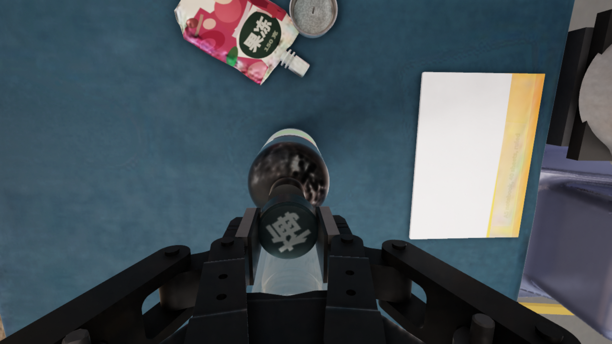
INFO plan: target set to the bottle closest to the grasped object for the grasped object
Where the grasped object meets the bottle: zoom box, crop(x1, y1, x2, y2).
crop(240, 150, 340, 250)
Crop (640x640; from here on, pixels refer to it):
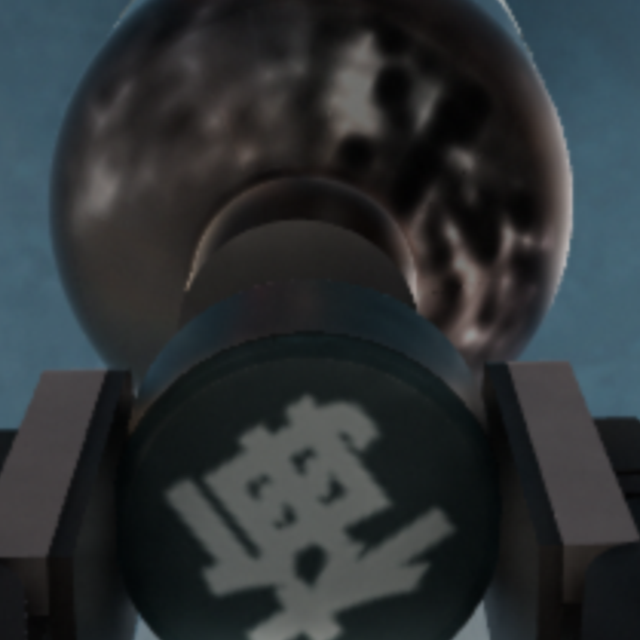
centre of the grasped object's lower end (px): (309, 450)
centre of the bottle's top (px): (299, 336)
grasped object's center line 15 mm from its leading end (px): (308, 528)
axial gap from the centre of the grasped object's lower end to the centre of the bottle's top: 33.2 mm
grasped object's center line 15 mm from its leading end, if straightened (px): (305, 527)
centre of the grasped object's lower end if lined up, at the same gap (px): (289, 468)
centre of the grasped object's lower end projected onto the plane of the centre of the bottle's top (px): (316, 322)
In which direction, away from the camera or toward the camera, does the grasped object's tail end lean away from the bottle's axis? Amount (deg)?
0 deg
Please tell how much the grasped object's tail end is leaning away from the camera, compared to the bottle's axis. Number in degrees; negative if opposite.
0
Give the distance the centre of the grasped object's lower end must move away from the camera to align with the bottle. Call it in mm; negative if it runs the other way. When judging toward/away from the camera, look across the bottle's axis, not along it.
1.6
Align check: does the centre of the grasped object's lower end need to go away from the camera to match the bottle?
yes
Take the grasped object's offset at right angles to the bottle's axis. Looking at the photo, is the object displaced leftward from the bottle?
No
